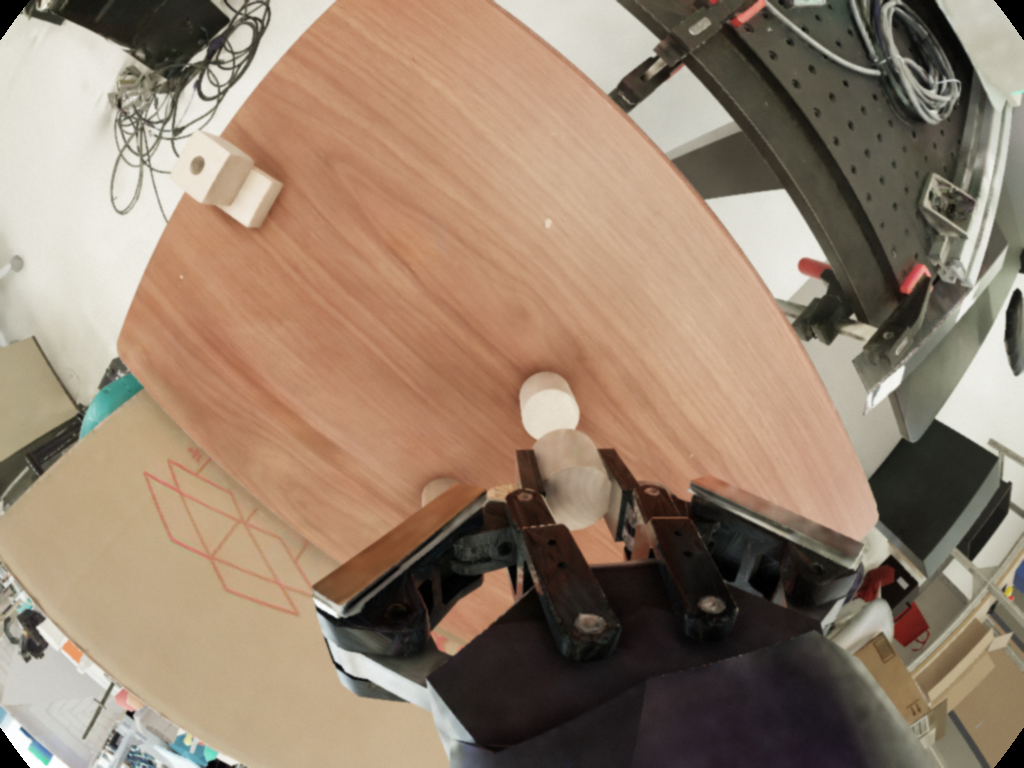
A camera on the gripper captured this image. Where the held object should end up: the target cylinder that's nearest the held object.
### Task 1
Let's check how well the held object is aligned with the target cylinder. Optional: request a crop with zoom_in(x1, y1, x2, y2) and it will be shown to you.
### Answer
zoom_in(440, 350, 620, 530)
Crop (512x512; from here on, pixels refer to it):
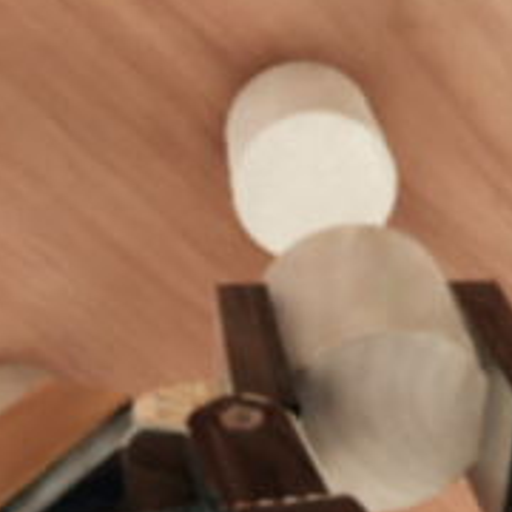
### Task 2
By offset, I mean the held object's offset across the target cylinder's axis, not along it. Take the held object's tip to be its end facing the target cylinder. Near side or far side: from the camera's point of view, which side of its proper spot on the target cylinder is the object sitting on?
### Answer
Far side
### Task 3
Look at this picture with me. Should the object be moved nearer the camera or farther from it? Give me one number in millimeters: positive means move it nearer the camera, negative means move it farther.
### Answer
+3.0 mm
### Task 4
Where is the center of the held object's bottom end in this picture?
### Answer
(349, 310)
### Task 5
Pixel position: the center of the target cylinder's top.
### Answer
(315, 189)
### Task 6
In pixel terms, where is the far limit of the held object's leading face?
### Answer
(370, 387)
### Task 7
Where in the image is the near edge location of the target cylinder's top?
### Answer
(294, 114)
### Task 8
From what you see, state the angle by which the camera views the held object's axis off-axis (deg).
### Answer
31°
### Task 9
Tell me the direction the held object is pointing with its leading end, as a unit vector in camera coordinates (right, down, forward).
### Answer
[-0.05, -0.32, 0.94]
